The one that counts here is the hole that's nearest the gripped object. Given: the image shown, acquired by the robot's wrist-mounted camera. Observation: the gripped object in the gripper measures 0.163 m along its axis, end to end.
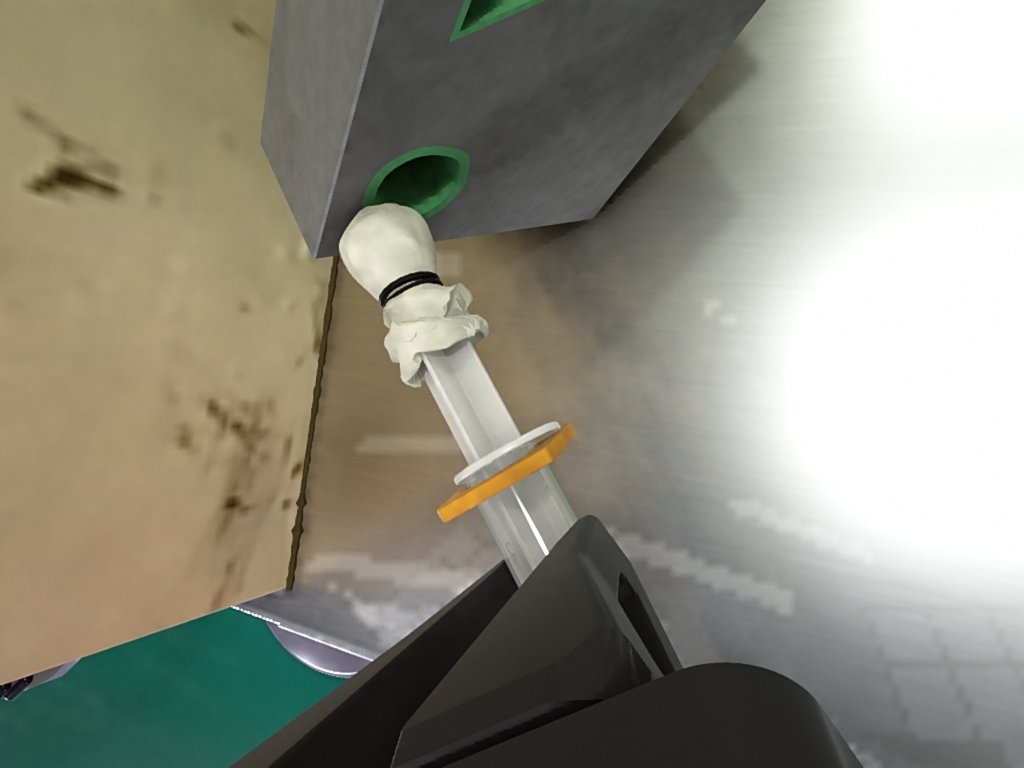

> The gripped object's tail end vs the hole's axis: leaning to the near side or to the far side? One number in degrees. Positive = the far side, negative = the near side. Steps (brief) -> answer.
If it were straight, the gripped object would be seen about 57° from end-on
It's seen about 59° from end-on
Its tail end leans 59 - 57 = 2° to the far side, so its leading end points to the near side
So: 2
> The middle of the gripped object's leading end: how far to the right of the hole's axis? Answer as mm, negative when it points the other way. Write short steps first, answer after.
Leading end at (373, 216), hole at (418, 187)
Gap along the axis ≈ 1.6 mm
Pushed straight in, it lands at (370, 211)
Its miss has a component of 53.8 px left
Scale that way ≈ 4.55 px/mm
Offset = 53.8 / 4.55 = 11.8 mm
So: -11.8
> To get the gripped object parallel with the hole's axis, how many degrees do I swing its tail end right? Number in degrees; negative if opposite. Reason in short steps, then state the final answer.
Leading end at (373, 216)
50 mm back along its center line: (478, 415)
If it were straight, that would be at (471, 416)
The difference has a component of 5.8 px right
At about 4.99 px/mm, that's 5.8 / 4.99 = 1.2 mm
Its tail end leans asin(1.2 / 50) = 1° that way, so its leading end points left
So: -1
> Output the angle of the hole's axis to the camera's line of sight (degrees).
56°
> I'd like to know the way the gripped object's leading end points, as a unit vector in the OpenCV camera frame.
[-0.47, -0.86, 0.19]
